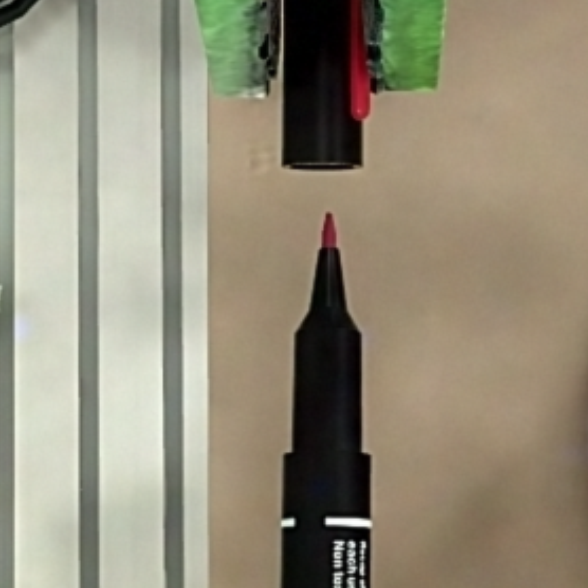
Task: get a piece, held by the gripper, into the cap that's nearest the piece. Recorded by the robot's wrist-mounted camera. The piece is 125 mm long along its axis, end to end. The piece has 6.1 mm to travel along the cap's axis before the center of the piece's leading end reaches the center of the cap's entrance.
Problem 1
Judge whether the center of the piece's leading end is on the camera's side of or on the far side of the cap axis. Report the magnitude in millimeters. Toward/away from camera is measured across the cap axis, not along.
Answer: Hard to tell from this view: somewhere between 7 mm to the camera's side and 5 mm to the far side. I'd look again from closer, or from another side.
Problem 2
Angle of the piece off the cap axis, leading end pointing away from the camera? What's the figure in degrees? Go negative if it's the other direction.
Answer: 14
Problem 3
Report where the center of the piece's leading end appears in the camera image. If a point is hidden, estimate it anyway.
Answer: (329, 212)
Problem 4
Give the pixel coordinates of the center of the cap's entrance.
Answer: (322, 167)
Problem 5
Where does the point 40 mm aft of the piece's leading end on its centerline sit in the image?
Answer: (326, 531)
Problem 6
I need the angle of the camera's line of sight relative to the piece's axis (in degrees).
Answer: 73°
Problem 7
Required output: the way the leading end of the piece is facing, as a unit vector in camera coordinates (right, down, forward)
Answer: [0.00, -0.96, 0.28]
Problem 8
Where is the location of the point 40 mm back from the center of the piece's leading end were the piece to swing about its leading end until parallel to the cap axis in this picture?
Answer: (328, 526)
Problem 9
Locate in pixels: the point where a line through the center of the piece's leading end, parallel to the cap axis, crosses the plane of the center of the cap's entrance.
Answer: (329, 164)
